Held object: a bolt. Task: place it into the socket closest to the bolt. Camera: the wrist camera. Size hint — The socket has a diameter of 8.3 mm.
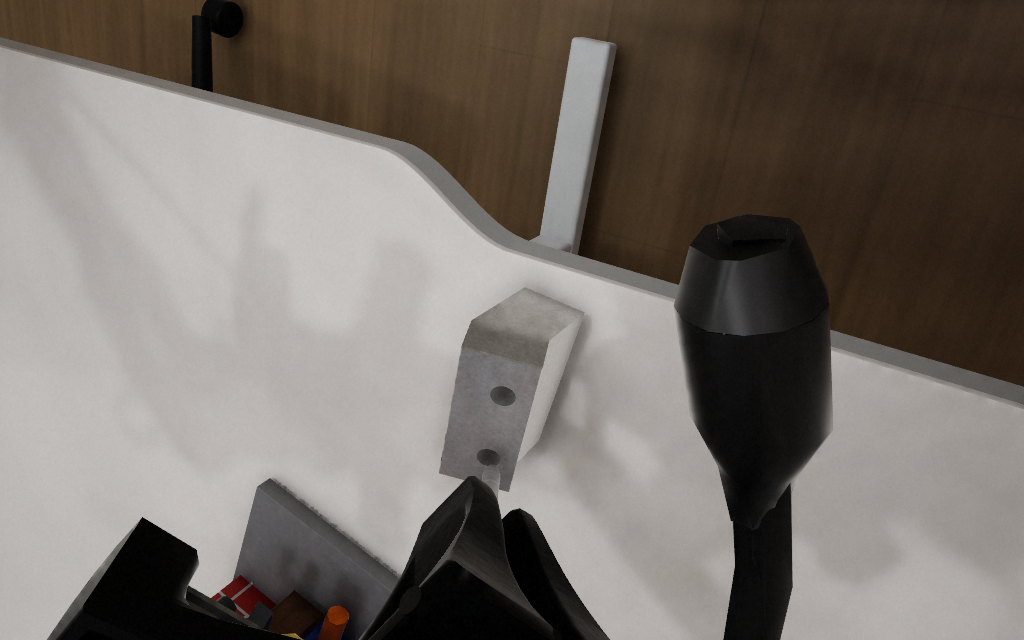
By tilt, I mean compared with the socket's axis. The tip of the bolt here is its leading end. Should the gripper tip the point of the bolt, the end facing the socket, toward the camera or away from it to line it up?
Toward the camera

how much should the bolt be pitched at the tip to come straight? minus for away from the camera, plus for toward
+9°

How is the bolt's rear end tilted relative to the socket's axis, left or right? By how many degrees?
Right, 5 deg

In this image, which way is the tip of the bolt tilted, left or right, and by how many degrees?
Left, 5 degrees

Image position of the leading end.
[492, 467]

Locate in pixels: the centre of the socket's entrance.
[488, 457]

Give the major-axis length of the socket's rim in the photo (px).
24 px

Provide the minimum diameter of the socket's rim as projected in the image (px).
17 px

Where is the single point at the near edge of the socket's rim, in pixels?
[490, 449]

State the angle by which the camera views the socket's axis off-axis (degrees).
48 deg

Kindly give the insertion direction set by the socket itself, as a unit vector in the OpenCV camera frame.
[0.18, -0.58, 0.79]

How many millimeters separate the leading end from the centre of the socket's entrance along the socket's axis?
3.6 mm

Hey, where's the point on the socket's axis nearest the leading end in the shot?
[486, 465]

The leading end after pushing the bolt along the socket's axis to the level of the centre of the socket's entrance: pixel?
[494, 459]
